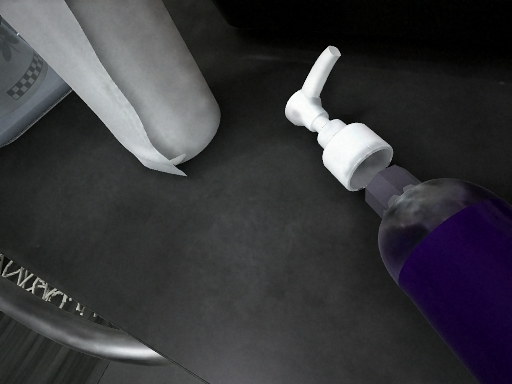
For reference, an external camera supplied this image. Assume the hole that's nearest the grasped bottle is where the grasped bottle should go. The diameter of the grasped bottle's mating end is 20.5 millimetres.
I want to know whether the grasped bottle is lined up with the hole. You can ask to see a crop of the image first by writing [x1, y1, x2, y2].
[262, 90, 512, 340]
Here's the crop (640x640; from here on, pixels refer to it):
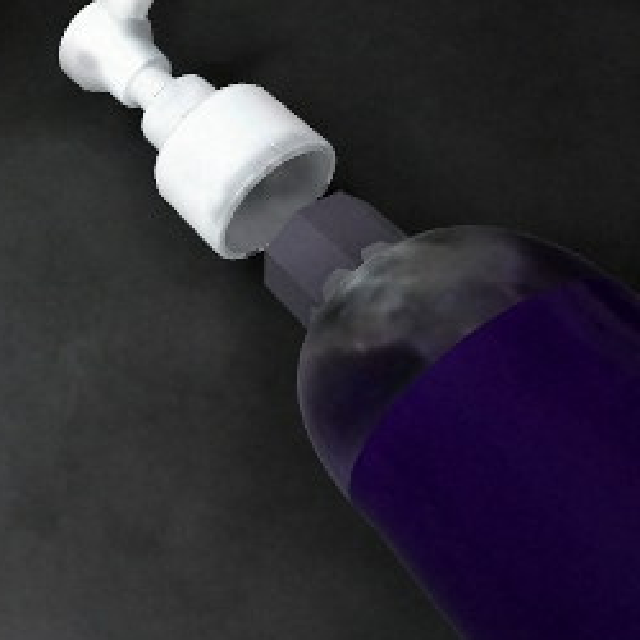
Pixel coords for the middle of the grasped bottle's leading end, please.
(315, 244)
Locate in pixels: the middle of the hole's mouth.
(277, 204)
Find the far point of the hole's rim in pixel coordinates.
(296, 222)
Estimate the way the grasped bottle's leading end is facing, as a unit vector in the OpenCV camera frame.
[-0.36, -0.60, 0.71]
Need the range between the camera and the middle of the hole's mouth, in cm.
16.9 cm
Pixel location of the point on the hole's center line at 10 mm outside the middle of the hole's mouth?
(316, 241)
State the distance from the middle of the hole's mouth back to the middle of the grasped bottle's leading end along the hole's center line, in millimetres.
10
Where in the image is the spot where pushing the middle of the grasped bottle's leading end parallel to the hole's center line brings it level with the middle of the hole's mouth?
(278, 209)
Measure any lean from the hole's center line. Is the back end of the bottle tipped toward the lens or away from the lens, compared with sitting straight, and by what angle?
Toward the lens, 13°
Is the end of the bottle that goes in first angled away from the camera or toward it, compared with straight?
away
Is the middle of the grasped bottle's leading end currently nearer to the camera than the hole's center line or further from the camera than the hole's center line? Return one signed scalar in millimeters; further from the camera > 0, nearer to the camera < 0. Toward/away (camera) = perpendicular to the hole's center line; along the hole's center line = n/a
2
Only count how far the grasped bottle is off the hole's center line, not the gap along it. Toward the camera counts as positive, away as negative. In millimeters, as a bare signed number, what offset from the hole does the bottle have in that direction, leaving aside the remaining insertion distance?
-2
